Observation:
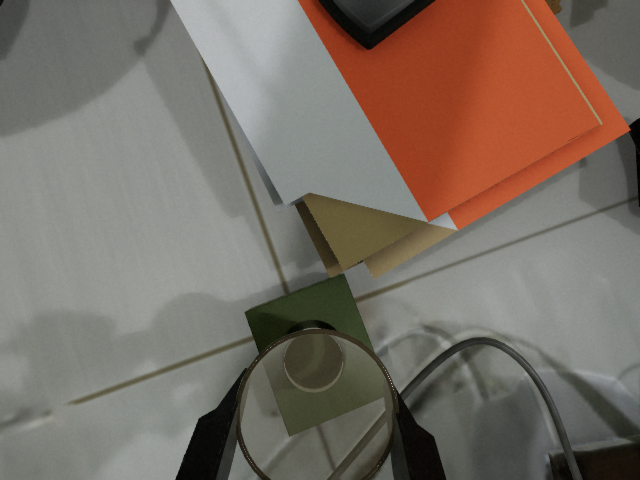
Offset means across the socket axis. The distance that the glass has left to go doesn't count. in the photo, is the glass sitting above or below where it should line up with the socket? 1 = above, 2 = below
2

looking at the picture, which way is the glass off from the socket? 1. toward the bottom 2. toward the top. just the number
1

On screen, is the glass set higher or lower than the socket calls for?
lower
